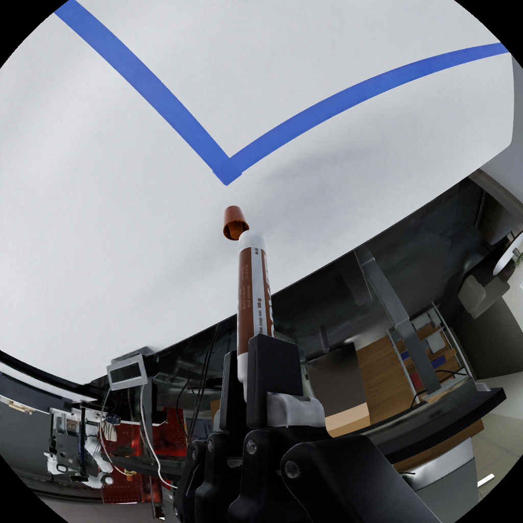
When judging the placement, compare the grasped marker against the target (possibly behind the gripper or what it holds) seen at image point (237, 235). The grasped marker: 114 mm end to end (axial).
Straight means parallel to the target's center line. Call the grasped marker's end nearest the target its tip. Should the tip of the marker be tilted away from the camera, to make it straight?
No
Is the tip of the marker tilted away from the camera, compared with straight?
Yes
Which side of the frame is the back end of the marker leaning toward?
Left
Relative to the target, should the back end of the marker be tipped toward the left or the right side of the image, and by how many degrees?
Toward the right side, 8 degrees
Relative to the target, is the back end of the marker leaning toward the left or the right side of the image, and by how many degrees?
Toward the left side, 8 degrees
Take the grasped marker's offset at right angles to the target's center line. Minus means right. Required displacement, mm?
9 mm
